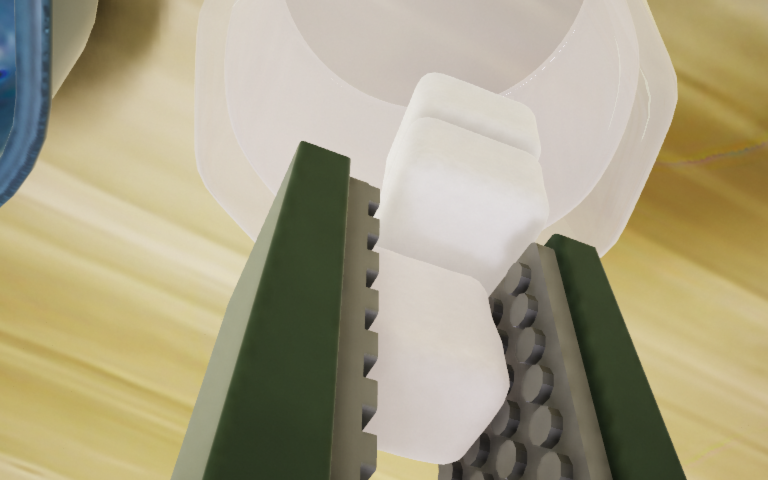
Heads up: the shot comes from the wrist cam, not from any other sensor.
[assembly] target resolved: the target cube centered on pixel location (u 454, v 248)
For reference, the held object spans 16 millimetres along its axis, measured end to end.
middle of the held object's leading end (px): (394, 297)
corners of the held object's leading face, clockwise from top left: (347, 227), (488, 274), (436, 358), (302, 319)
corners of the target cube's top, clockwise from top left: (415, 165), (554, 216), (489, 320), (363, 278)
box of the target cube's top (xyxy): [363, 165, 554, 320]
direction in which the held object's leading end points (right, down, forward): [-0.06, -0.55, 0.83]
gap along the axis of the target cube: 3.8 mm
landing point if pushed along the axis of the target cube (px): (396, 274)
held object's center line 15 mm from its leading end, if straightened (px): (384, 407)
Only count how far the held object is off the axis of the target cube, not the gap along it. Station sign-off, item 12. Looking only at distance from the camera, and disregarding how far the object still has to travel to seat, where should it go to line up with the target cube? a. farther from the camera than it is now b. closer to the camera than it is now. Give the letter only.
b
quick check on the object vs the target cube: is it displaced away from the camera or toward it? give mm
away from the camera, 3.7 mm
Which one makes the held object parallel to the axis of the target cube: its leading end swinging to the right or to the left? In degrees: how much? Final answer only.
right, 7°
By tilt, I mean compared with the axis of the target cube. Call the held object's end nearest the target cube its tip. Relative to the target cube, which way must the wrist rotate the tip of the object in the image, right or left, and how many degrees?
Right, 7 degrees
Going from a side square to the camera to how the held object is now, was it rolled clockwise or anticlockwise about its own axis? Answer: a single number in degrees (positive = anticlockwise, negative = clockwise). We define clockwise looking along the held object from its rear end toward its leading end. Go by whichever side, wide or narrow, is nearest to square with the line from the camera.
-29
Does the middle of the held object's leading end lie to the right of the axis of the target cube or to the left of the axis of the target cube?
left
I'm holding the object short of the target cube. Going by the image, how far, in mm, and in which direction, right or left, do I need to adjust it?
6.0 mm, right
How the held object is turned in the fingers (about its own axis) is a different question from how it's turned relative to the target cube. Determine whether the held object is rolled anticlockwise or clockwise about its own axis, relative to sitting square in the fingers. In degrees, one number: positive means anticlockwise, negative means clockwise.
0
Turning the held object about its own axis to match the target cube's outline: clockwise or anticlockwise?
anticlockwise
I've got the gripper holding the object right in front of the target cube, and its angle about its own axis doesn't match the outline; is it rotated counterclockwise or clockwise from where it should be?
It's rotated 3° clockwise from where it should be.
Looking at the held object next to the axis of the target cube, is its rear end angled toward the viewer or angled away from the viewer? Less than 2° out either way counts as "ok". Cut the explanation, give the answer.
ok
